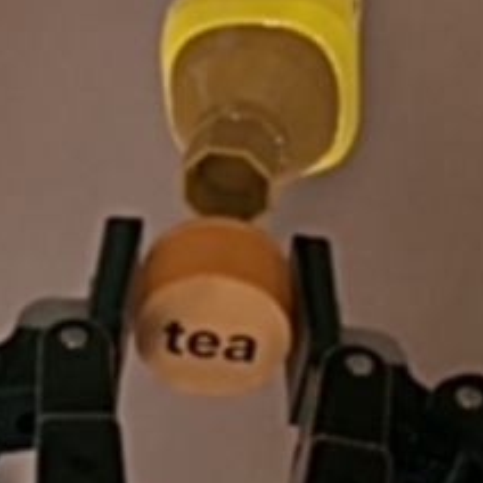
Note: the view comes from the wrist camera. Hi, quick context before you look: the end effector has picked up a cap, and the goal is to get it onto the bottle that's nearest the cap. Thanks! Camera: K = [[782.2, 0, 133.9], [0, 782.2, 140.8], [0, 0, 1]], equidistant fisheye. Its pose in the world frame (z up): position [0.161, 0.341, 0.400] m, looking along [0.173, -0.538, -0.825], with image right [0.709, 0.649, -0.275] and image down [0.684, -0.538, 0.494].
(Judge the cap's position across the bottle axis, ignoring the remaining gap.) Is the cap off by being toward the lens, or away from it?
Toward the lens, 3.2 mm.
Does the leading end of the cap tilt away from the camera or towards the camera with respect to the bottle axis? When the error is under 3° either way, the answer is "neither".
Away
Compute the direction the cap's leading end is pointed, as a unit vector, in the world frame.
[-0.08, -0.15, -0.99]
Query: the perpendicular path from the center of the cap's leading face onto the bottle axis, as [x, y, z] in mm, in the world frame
[-1.3, -4.6, 0.0]
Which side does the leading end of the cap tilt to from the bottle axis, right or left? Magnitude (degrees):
Left, 9°
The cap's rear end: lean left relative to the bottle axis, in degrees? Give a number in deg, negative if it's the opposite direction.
-9
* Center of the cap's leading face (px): (215, 275)
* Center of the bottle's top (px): (226, 190)
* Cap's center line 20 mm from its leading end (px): (211, 337)
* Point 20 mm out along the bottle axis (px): (210, 237)
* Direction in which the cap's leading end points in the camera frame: [0.11, -0.46, 0.88]
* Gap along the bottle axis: 35.7 mm
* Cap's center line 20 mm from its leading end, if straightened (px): (194, 339)
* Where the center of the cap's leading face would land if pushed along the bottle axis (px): (242, 184)
